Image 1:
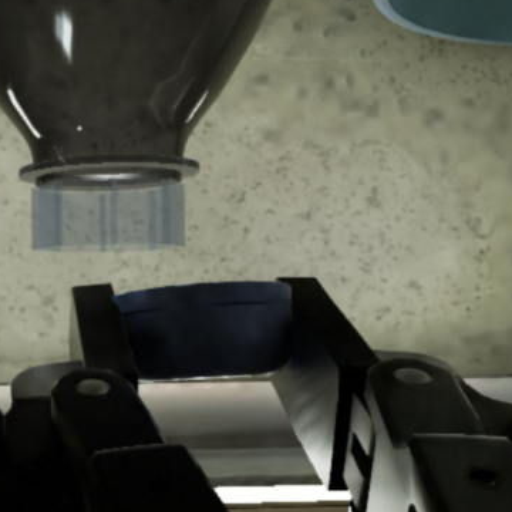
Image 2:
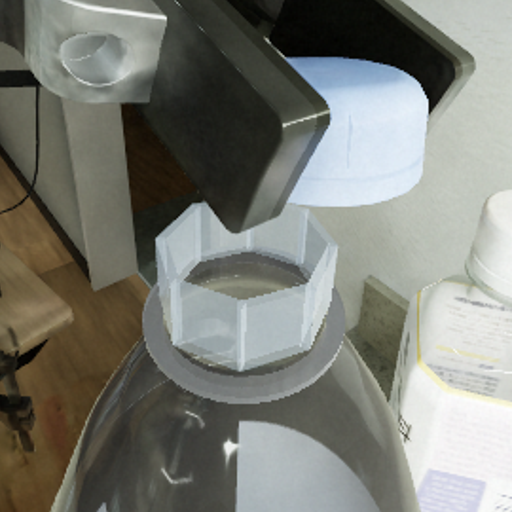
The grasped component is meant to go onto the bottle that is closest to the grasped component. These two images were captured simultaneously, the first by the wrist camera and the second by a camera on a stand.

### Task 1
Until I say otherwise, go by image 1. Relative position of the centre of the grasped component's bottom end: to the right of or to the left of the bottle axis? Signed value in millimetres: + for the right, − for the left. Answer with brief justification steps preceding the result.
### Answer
Leading end at (196, 292), bottle at (108, 249)
Gap along the axis ≈ 7.9 mm
Pushed straight on, it lands at (195, 248)
Its miss has a component of 87.2 px to the right
Scale that way ≈ 5.69 px/mm
Offset = 87.2 / 5.69 = 15.3 mm
So: 15.3
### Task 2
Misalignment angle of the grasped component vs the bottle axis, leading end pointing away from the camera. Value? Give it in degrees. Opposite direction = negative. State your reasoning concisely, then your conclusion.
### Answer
If it were straight, the grasped component would be seen about 90° from end-on
It's seen about 84° from end-on
Its back end leans 90 - 84 = 6° nearer to the camera, so its leading end points further from the camera
So: 6
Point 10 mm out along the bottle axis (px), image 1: (109, 305)
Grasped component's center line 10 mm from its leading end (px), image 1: (200, 348)
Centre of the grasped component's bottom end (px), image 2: (320, 162)
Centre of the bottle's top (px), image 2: (248, 241)
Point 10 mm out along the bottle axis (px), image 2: (249, 183)
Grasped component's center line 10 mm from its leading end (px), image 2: (322, 103)
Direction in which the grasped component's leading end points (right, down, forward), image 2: [-0.02, 0.94, 0.33]
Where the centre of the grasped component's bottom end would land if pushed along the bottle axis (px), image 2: (316, 203)
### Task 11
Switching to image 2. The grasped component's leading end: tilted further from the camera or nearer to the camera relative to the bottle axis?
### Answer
Nearer
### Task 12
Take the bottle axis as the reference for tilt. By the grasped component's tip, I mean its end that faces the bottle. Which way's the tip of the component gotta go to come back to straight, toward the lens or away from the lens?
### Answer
Away
